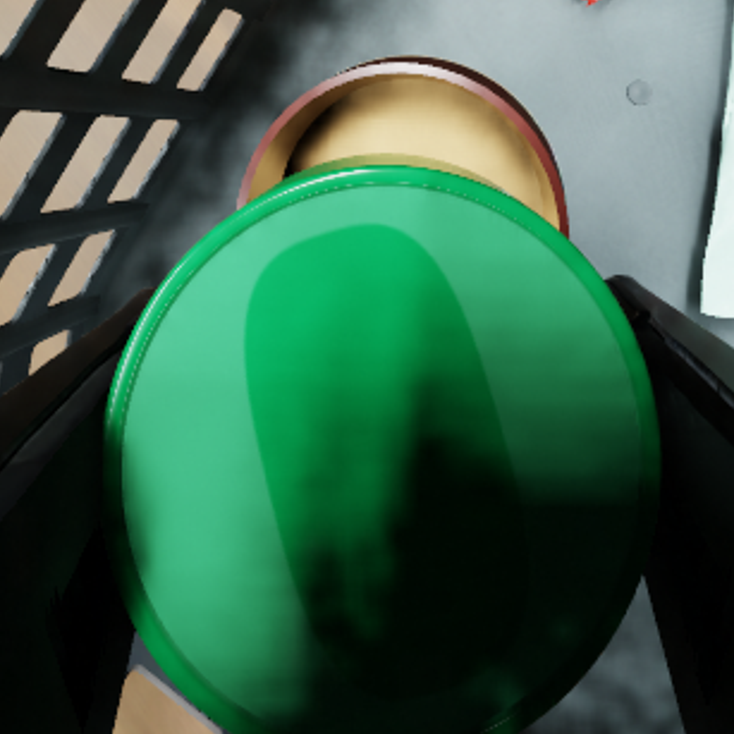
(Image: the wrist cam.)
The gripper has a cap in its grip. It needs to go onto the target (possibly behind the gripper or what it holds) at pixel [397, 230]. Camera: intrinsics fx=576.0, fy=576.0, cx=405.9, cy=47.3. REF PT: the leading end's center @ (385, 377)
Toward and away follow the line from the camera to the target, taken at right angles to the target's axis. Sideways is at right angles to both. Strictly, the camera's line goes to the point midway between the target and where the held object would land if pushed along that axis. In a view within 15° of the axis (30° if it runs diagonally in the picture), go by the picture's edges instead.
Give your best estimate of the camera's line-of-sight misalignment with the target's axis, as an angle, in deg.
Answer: 13

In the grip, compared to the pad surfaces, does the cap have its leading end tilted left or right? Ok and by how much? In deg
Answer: 0°

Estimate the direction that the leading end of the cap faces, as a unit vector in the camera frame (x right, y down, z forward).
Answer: [-0.03, 0.13, 0.99]

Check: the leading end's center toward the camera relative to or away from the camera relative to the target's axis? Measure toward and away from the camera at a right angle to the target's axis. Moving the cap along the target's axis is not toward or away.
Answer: away

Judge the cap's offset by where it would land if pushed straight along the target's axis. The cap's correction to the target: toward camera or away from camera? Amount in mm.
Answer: Toward camera, 18 mm.

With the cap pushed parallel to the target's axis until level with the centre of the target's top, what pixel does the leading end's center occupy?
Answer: (393, 347)

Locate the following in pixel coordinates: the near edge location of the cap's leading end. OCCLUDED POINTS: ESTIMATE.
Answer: (459, 166)

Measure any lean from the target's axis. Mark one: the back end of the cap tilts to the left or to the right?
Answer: right

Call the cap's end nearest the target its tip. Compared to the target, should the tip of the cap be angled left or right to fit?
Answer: Right.

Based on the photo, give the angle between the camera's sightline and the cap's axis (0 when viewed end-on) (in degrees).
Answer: 22

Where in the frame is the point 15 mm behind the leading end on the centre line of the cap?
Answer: (384, 428)

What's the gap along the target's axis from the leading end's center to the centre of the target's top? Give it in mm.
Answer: Can't tell exactly from nearly end-on: roughly 4 to 15 mm. A look from the side would settle it.
